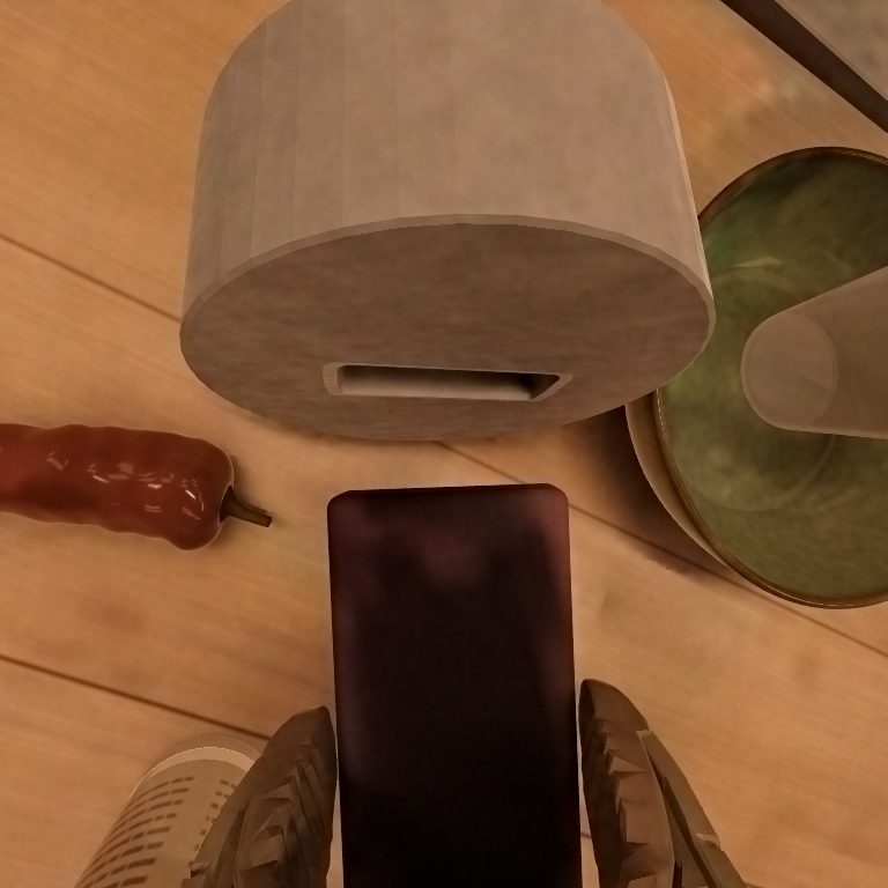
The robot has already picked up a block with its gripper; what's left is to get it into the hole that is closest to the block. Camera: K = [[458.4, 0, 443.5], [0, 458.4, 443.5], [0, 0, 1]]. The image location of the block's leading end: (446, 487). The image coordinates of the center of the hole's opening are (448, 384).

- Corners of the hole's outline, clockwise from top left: (336, 364), (564, 375), (533, 400), (337, 393)
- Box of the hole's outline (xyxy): [336, 364, 564, 400]
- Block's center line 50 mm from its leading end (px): (453, 668)
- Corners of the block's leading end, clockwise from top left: (326, 496), (346, 487), (551, 480), (566, 488)
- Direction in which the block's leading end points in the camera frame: [-0.04, -1.00, -0.01]
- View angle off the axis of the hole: 69°
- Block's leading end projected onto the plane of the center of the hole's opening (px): (442, 383)
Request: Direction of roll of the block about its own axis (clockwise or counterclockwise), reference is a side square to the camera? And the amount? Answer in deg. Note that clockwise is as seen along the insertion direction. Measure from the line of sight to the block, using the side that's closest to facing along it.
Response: Counterclockwise, 2°
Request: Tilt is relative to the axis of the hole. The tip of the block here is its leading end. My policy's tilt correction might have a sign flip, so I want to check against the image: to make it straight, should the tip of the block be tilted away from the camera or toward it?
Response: The tip should be tilted away from the camera.
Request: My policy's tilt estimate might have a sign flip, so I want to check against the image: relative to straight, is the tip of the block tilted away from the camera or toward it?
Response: The tip is tilted toward the camera.
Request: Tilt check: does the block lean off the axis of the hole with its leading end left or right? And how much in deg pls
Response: 0°
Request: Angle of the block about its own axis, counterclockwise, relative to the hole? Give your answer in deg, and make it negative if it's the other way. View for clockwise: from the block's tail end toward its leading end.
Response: 15
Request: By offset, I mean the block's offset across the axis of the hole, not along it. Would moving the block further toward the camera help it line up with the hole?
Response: No
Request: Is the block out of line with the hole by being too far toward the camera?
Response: Yes
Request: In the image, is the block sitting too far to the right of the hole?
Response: No
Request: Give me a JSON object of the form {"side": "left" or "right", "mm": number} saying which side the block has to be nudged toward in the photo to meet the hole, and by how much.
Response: {"side": "right", "mm": 1.7}
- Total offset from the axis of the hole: 2.3 mm
